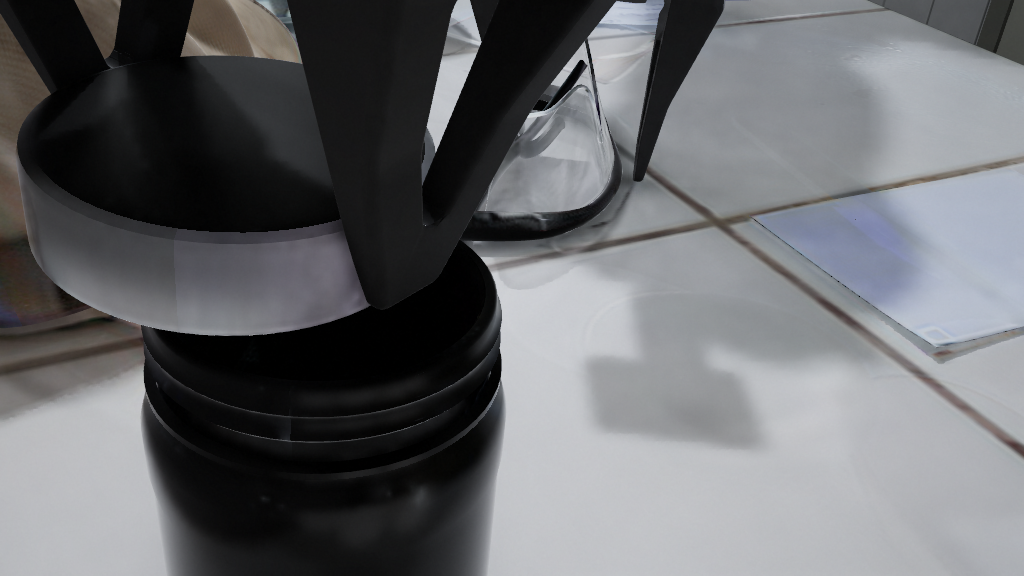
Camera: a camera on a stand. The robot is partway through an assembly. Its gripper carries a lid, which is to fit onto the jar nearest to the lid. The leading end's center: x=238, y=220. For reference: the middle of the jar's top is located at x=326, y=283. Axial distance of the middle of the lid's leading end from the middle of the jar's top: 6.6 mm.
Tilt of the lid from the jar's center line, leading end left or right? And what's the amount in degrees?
left, 2.8°
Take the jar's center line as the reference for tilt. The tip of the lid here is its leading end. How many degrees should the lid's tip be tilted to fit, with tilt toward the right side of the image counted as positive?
2.8°
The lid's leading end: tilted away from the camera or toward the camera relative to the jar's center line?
away
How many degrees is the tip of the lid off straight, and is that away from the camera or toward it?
3.1°, away from the camera
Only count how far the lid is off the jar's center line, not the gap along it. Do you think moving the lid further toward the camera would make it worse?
No
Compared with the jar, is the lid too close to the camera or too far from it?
Too far
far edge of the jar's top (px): x=317, y=202
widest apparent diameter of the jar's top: 351 px
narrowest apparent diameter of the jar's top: 185 px
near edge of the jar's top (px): x=338, y=391
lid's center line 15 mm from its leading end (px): x=236, y=141
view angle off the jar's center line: 57.5°
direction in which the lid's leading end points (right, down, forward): [-0.14, 0.81, 0.57]
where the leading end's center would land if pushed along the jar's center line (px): x=240, y=253
